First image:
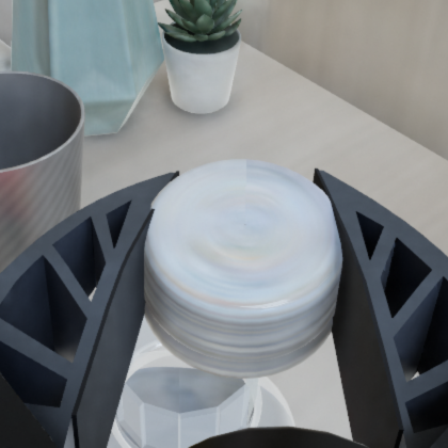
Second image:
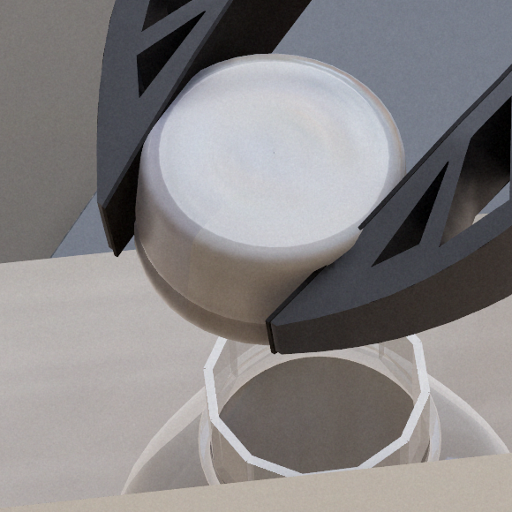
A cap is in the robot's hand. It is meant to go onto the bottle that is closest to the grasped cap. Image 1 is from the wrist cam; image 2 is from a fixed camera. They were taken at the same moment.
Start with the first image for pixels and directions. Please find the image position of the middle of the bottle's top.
(185, 351)

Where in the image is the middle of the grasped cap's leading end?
(240, 290)

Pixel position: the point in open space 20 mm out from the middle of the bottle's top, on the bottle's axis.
(185, 294)

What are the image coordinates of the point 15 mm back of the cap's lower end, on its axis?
(243, 244)

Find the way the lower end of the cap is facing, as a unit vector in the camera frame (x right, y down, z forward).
[-0.04, 0.74, 0.67]

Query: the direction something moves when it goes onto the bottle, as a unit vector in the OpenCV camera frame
[-0.04, 0.80, 0.60]

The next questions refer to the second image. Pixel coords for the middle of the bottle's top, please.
(317, 380)

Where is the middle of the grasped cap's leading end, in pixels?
(270, 233)

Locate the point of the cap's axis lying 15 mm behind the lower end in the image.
(272, 175)

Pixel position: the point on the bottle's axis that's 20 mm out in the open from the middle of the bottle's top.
(315, 316)

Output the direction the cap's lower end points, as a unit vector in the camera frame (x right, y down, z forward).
[-0.03, 0.59, 0.81]

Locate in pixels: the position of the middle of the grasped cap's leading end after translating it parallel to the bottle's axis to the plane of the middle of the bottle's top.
(274, 321)

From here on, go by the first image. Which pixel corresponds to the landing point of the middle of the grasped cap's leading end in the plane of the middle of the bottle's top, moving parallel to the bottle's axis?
(234, 369)

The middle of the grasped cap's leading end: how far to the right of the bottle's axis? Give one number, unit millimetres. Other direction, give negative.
+11.5

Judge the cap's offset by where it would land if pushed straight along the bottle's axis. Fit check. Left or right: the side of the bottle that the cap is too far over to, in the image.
Right

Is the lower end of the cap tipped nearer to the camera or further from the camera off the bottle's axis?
further

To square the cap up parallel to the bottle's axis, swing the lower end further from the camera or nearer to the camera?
nearer

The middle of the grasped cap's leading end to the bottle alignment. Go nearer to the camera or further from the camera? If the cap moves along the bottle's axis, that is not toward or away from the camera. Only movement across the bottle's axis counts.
further

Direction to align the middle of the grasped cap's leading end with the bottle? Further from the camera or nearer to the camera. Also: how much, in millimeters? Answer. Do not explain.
further, 4.6 mm

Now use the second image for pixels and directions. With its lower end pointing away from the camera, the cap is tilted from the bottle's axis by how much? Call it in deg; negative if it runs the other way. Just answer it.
-4

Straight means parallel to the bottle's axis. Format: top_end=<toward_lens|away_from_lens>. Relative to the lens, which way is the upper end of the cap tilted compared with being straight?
top_end=away_from_lens

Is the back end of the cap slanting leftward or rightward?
It slants rightward.

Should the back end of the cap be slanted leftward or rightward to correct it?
It should be slanted leftward.
